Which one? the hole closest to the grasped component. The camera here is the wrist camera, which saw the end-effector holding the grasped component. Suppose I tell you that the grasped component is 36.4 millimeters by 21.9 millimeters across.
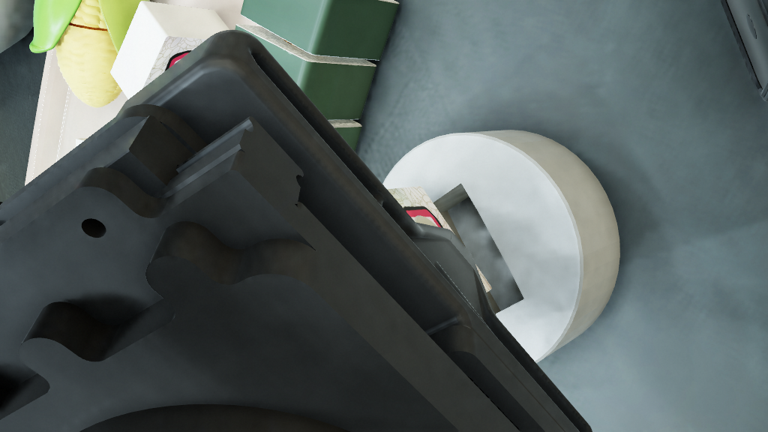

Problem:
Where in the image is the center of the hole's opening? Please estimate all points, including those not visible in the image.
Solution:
(463, 257)
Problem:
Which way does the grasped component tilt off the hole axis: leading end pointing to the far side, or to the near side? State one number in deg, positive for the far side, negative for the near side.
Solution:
16
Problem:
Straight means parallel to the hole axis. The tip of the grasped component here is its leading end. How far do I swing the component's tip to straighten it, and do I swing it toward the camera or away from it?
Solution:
16°, toward the camera
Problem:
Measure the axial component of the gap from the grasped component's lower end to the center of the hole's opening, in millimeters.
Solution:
6.6 mm
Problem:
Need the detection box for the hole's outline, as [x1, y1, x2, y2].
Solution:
[408, 182, 525, 329]
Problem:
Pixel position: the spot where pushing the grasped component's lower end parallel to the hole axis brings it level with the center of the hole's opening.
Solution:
(440, 252)
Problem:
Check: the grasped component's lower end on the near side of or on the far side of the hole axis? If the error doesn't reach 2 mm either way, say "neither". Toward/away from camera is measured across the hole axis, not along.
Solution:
Far side
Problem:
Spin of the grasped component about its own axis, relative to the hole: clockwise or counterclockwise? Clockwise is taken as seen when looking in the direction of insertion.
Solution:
Counterclockwise
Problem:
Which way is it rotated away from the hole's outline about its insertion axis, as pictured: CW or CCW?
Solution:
CCW
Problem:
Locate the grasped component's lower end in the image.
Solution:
(428, 256)
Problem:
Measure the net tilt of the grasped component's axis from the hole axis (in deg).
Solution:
16 degrees
